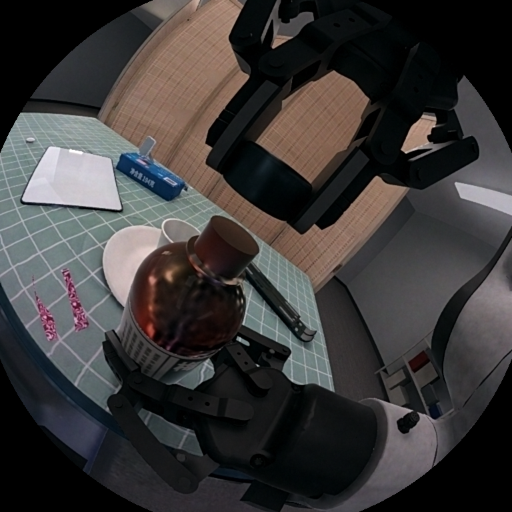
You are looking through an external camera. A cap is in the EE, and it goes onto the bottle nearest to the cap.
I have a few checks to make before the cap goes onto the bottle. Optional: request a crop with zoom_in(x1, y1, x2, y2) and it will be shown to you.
zoom_in(170, 140, 310, 280)
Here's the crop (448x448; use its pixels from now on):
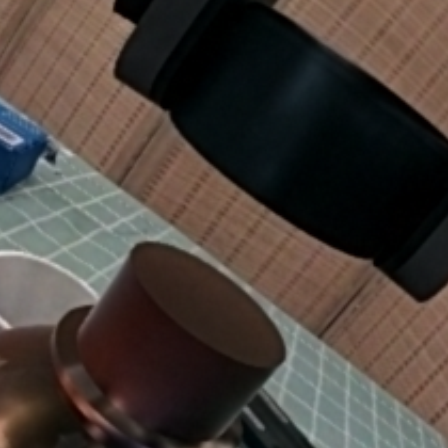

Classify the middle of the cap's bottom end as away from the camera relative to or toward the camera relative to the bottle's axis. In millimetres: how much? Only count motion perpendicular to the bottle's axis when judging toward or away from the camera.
Toward, 1.6 mm

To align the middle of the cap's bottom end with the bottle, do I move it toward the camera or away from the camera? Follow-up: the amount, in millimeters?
Away, 1.6 mm

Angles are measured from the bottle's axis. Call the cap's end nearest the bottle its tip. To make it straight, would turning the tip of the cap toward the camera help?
Yes

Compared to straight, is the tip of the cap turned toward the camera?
No

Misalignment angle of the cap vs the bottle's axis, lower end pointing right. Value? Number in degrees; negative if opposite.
2

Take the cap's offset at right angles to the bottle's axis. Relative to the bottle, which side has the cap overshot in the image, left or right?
Left

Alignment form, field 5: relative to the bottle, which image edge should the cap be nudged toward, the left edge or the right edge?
Right edge

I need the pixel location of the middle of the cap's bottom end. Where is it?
(276, 179)

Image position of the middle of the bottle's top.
(211, 300)

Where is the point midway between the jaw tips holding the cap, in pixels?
(309, 134)

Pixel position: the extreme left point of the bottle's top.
(135, 243)

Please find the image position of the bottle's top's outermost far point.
(228, 276)

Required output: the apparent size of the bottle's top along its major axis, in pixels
190 px

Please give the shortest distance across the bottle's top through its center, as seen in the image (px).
69 px

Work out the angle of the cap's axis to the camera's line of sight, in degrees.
79 degrees

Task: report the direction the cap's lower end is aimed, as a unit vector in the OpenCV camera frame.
[-0.58, 0.69, 0.43]

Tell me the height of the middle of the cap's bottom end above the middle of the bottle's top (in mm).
18.1 mm

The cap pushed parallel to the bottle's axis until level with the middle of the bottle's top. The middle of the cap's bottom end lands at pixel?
(191, 290)
